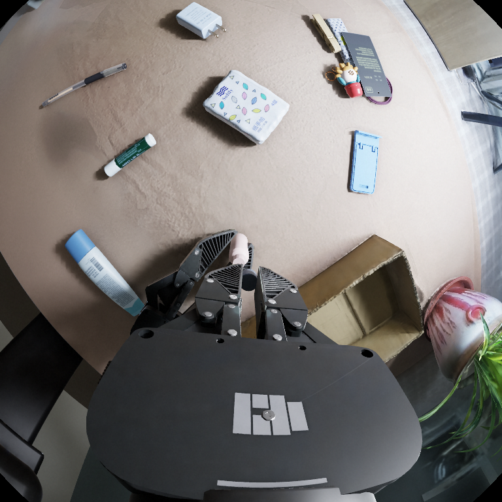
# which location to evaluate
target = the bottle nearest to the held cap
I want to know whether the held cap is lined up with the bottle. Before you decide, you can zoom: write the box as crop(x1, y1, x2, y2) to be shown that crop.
crop(200, 210, 300, 310)
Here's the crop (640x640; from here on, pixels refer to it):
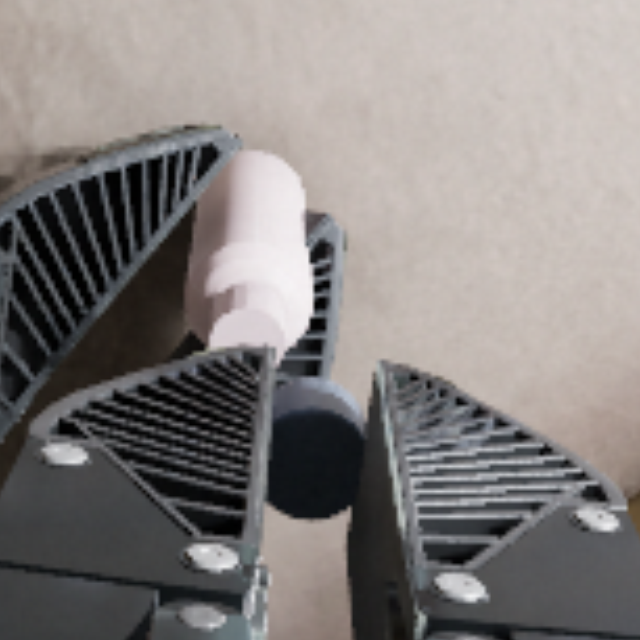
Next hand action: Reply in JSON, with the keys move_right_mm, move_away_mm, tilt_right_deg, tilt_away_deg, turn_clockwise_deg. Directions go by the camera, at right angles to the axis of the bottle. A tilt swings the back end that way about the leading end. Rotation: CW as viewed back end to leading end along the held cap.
{"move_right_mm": -8.6, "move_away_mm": -1.6, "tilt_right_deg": 1, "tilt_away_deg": 7, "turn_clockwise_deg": 0}
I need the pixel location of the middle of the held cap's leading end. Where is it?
[310, 429]
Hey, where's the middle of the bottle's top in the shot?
[247, 343]
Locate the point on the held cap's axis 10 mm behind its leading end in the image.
[311, 454]
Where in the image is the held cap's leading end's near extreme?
[309, 375]
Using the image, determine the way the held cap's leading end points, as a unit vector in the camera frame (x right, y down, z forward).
[-0.02, -0.22, 0.98]
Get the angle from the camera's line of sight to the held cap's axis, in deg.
19
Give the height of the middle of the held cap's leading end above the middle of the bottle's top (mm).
26.2
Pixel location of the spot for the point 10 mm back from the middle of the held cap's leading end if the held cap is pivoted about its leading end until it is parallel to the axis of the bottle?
[312, 463]
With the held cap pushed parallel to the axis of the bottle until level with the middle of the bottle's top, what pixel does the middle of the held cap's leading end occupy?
[305, 352]
